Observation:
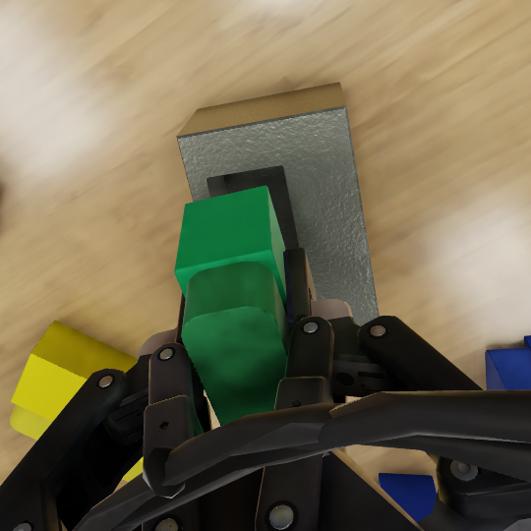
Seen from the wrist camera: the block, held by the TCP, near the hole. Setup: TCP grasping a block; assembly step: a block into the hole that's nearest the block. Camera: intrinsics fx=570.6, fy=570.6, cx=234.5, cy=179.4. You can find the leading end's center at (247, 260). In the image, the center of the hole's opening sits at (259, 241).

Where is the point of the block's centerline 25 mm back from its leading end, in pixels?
(248, 305)
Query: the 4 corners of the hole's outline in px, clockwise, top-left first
(205, 177), (283, 165), (310, 301), (238, 310)
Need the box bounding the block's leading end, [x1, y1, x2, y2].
[183, 184, 304, 326]
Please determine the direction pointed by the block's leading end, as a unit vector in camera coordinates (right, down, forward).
[0.01, -0.51, 0.86]
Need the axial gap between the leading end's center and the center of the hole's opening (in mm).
24.4
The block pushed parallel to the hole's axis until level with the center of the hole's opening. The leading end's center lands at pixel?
(253, 233)
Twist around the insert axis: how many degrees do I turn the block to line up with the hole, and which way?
3°, clockwise
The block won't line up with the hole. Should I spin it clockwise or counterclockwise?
Spin it 3° clockwise.
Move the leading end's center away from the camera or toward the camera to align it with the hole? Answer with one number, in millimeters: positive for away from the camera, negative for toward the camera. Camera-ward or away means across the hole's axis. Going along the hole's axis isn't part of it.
3.0
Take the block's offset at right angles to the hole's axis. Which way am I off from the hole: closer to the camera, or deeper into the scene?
Closer to the camera.
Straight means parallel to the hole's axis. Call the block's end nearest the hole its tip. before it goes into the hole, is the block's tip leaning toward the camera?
yes
